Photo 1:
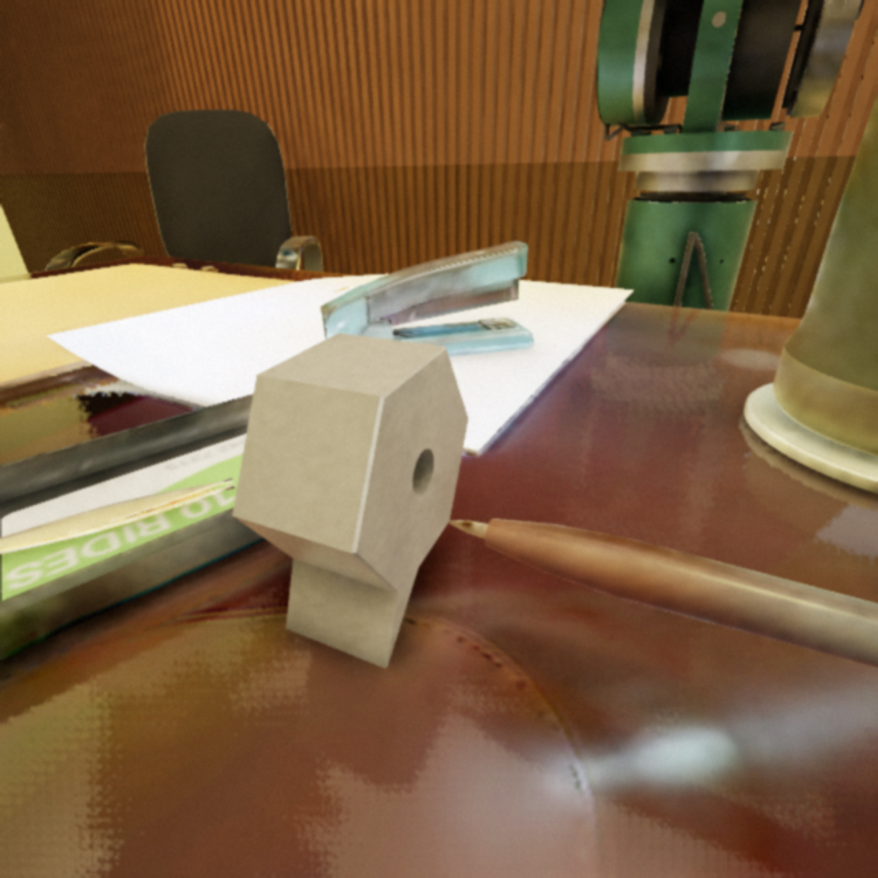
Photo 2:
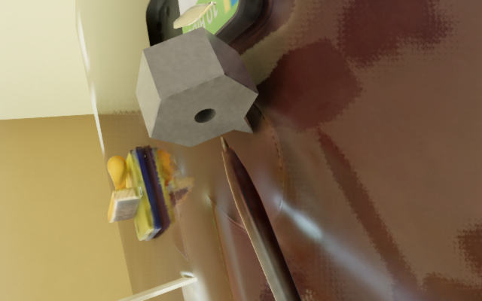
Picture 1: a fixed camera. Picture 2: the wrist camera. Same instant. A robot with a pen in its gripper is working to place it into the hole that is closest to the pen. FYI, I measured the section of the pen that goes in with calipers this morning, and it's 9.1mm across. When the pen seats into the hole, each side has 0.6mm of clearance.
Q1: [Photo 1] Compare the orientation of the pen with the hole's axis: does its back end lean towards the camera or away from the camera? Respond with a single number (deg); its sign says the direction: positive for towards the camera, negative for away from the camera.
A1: 1
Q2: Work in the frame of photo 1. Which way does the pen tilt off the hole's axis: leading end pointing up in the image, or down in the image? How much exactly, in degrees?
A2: 0°
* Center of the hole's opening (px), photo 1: (423, 472)
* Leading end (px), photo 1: (449, 521)
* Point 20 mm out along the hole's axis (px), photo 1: (517, 493)
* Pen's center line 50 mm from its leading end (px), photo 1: (731, 596)
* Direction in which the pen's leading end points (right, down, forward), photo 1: [-0.91, -0.18, 0.38]
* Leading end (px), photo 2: (221, 135)
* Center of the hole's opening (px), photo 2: (205, 115)
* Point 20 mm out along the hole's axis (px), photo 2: (220, 153)
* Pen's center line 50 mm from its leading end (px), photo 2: (263, 238)
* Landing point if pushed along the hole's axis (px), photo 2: (215, 121)
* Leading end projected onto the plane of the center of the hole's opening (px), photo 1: (414, 512)
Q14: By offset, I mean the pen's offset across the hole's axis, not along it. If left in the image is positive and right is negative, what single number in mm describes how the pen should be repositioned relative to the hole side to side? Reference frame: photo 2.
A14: +3 mm
